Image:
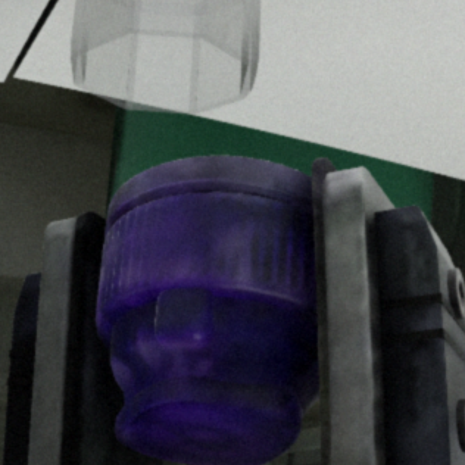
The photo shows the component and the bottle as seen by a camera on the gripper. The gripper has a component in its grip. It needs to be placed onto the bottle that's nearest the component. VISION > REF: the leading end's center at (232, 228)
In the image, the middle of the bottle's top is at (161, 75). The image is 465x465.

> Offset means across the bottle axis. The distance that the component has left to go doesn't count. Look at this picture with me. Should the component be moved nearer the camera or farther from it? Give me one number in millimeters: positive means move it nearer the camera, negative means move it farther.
-0.9 mm

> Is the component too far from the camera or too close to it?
Too close to the camera, by 0.9 mm.

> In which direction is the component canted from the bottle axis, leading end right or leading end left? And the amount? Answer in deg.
right, 3 degrees

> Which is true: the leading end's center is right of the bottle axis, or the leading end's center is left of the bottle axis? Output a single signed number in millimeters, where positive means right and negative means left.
10.5

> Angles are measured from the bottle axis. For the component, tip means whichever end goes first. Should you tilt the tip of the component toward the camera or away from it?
toward

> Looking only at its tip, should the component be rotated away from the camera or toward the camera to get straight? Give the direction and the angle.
Toward the camera, 15°

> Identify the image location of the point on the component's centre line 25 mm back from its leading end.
(216, 411)

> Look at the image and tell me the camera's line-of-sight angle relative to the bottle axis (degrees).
64 degrees

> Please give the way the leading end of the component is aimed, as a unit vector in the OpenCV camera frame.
[0.11, -0.88, 0.46]

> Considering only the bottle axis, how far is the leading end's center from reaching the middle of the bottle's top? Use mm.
21.6 mm

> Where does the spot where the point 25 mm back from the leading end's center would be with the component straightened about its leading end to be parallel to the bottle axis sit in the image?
(223, 423)

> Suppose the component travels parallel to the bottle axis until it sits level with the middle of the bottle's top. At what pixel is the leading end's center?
(238, 76)
